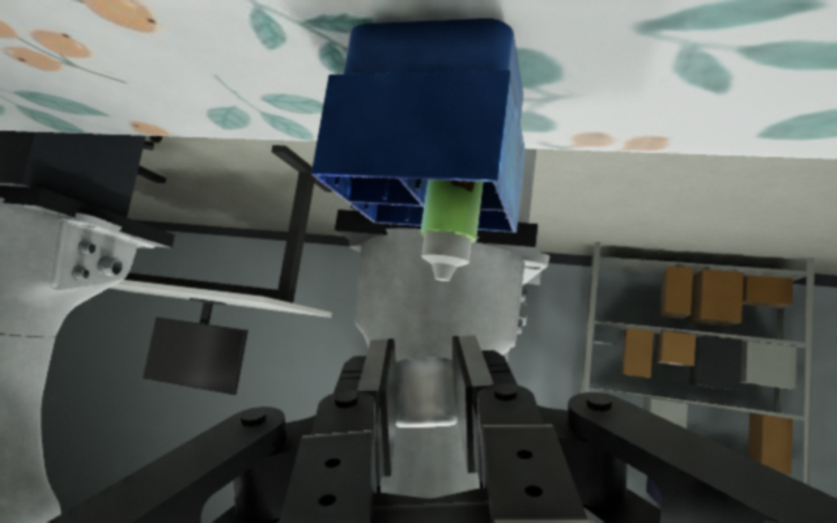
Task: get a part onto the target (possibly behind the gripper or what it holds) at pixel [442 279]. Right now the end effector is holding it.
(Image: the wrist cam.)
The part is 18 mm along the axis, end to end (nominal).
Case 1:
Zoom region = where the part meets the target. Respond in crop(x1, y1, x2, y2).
crop(330, 240, 550, 460)
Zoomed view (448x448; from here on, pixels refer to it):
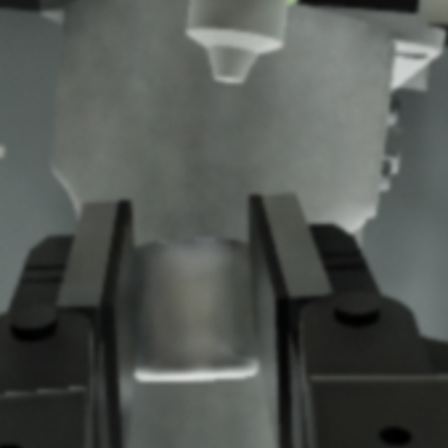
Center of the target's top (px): (228, 79)
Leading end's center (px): (190, 248)
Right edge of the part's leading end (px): (250, 245)
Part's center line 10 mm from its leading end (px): (193, 317)
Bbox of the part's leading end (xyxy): [131, 238, 250, 257]
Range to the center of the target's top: 16.7 cm
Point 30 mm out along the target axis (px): (203, 276)
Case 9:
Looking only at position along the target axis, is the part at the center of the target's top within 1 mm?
No
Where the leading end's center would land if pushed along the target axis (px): (213, 75)
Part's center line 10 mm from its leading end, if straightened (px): (181, 316)
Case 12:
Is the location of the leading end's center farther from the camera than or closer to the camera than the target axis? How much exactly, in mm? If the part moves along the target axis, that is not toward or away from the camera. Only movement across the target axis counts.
Unclear from this view: somewhere between 5.0 mm closer and 8.0 mm farther. I'd look again from closer, or from another side.
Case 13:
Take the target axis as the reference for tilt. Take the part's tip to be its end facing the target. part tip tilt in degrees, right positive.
-10
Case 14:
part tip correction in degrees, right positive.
10
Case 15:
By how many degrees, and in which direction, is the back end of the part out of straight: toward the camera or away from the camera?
10°, toward the camera
